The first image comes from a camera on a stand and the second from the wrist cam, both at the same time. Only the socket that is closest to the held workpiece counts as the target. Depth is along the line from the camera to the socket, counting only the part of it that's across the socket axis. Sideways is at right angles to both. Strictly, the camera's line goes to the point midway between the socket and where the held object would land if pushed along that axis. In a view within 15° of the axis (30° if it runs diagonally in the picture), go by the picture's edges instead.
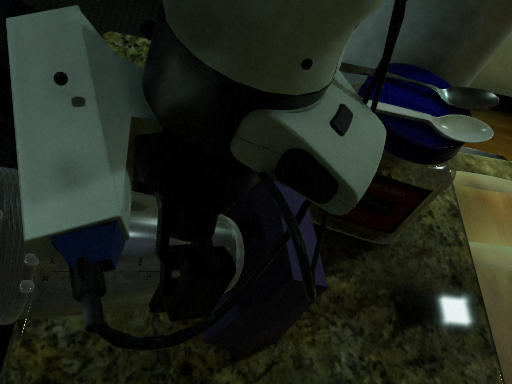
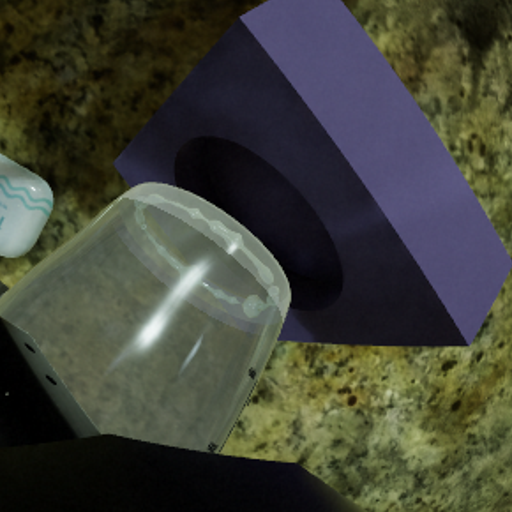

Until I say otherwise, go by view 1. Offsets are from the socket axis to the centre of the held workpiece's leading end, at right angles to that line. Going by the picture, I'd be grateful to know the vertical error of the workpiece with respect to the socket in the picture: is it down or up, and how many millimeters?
Down, 5.0 mm
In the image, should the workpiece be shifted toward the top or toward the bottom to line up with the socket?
Toward the top
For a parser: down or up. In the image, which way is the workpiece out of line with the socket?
down
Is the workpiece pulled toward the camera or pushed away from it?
pushed
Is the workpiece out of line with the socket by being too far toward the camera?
No
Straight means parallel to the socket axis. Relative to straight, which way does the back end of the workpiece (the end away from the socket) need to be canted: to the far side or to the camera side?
Far side
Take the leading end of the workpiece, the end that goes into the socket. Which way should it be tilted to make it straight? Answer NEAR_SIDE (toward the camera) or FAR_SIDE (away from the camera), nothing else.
NEAR_SIDE
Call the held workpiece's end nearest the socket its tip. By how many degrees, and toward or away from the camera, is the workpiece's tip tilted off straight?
7 degrees, away from the camera.
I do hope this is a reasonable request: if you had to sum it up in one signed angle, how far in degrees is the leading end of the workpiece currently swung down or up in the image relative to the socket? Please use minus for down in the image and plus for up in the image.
+8°
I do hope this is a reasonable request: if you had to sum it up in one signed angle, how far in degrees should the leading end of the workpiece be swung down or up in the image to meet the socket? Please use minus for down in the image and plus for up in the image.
-8°
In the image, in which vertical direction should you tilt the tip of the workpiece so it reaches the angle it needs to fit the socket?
Down
